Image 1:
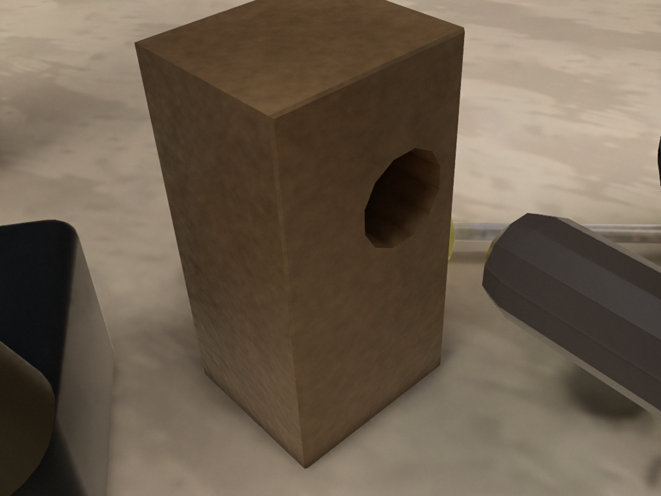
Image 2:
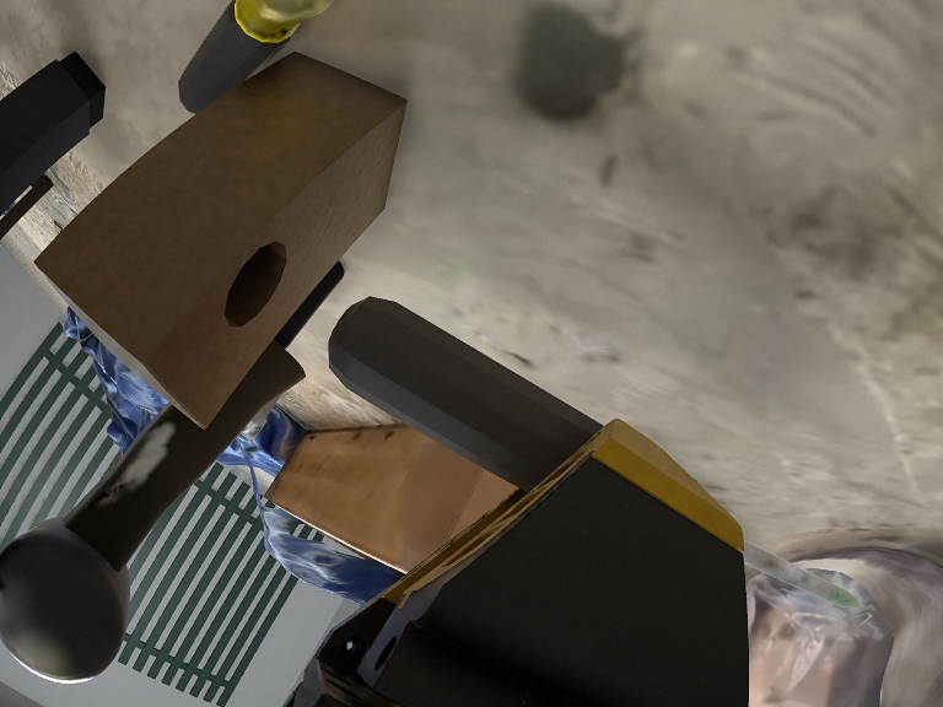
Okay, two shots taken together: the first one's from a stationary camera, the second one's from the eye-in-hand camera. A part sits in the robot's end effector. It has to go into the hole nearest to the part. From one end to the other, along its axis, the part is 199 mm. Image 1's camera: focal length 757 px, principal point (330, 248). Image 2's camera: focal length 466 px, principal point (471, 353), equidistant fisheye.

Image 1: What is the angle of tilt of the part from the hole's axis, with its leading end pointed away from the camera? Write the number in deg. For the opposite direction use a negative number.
-1

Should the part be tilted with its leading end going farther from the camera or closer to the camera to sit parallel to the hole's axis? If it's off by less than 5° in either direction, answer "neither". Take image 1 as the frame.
neither

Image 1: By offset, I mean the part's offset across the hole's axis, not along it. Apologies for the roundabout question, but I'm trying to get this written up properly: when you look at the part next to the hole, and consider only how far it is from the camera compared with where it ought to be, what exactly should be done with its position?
Move it closer to the camera

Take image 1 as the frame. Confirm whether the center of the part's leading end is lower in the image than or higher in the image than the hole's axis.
higher

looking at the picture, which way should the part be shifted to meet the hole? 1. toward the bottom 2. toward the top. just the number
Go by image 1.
1

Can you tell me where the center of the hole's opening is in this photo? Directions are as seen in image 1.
(403, 199)

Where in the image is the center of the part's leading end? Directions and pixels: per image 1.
(501, 248)

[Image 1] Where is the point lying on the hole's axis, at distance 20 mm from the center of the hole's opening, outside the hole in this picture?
(471, 237)

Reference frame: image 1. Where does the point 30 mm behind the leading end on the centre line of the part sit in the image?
(628, 321)

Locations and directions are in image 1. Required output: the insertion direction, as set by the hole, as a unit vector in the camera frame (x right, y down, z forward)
[-0.67, -0.44, 0.60]

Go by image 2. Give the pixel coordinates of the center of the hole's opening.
(257, 285)

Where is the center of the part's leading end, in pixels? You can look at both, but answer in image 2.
(340, 326)

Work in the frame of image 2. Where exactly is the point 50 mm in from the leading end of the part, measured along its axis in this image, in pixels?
(521, 431)

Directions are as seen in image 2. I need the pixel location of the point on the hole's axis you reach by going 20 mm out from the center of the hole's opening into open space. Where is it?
(318, 324)

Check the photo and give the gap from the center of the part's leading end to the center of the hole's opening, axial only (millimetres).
25.7 mm

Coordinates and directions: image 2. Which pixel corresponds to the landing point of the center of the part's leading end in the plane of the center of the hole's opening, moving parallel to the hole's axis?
(259, 274)

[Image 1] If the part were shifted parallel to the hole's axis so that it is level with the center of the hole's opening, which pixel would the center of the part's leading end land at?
(412, 199)

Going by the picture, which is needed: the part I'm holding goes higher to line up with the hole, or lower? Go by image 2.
lower

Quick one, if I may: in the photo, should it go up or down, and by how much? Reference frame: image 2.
Down, 2.6 mm
